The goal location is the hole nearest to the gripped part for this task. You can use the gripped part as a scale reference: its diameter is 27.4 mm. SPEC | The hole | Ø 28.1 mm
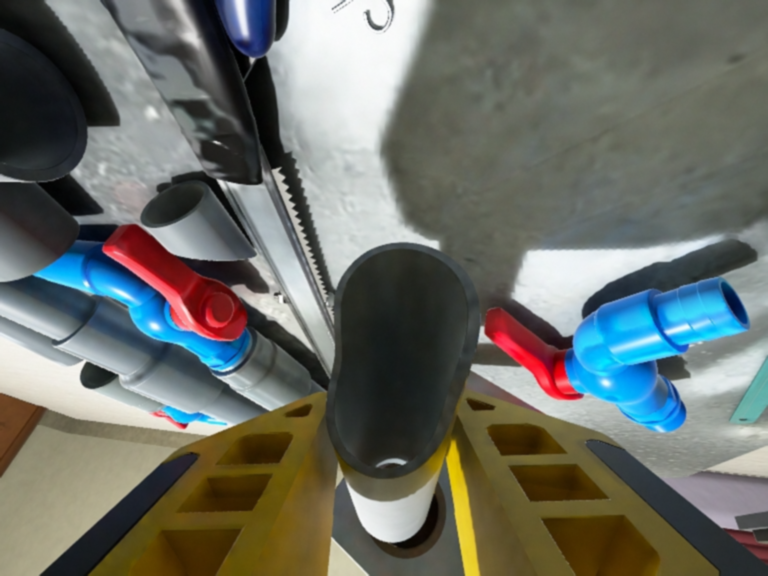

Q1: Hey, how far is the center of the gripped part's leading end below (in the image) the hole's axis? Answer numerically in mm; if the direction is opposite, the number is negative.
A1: -1.1
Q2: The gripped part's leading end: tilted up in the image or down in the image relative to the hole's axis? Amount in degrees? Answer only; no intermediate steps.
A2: Down, 7°
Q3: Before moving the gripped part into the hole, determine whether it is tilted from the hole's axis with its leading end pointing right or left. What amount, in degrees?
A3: Left, 7°
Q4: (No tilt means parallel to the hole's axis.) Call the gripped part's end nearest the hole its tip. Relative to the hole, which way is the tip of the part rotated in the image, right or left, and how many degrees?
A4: Left, 7 degrees
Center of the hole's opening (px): (404, 506)
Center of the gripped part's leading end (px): (392, 497)
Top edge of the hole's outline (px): (403, 469)
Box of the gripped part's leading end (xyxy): [355, 458, 429, 542]
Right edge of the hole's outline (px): (438, 506)
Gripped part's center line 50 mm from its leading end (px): (390, 449)
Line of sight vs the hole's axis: 7°
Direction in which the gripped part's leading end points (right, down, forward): [0.02, 0.69, 0.73]
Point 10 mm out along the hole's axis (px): (401, 504)
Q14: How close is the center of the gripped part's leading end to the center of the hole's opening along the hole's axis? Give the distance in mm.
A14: Unclear from nearly end-on: roughly 6 to 25 mm. A look from the side would help.
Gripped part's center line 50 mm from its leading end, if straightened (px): (369, 473)
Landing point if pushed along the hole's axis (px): (398, 503)
